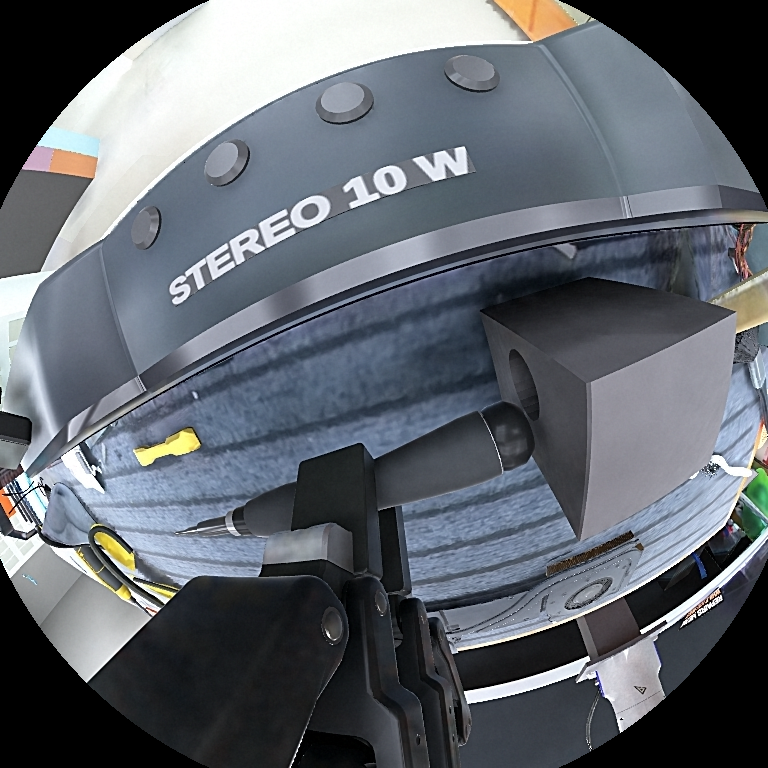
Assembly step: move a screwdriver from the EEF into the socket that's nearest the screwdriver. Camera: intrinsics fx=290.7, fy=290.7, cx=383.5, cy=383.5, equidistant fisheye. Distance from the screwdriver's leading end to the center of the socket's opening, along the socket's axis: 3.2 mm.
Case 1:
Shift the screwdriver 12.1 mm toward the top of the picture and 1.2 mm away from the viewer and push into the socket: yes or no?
No. Tilt the screwdriver's tail end 4 deg toward the top of the picture and 3 deg away from the viewer, pivoting on its leading end. Then make that move, and push it straight in.
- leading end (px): (527, 425)
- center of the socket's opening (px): (523, 385)
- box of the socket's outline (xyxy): [509, 348, 539, 421]
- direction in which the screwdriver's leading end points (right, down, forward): [0.92, -0.38, -0.12]
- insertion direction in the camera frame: [0.93, -0.31, -0.18]
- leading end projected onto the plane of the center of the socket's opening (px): (536, 422)
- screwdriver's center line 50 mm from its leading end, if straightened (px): (373, 473)
